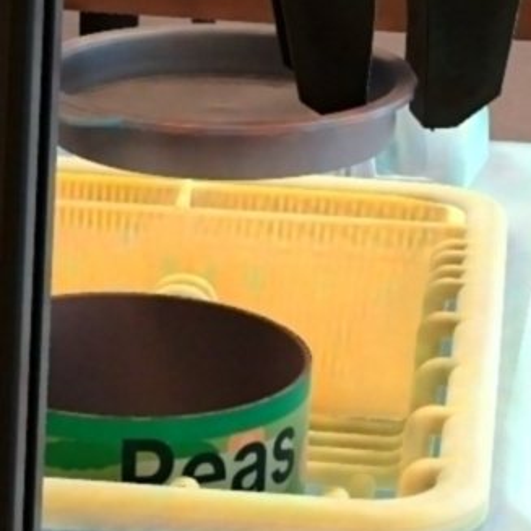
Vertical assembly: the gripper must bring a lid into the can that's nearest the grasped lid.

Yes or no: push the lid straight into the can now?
No. Move the lid 14.7 mm to the left and 2.1 mm away from the viewer. Then slide it straight in.
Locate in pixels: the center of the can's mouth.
(127, 353)
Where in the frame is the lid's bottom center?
(221, 130)
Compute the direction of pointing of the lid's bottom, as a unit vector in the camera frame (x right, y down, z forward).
[-0.04, 0.95, 0.31]
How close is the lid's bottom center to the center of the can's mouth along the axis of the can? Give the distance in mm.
41.4 mm
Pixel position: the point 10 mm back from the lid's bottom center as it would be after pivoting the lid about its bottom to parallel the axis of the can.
(223, 73)
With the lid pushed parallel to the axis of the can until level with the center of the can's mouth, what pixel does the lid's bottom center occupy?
(212, 360)
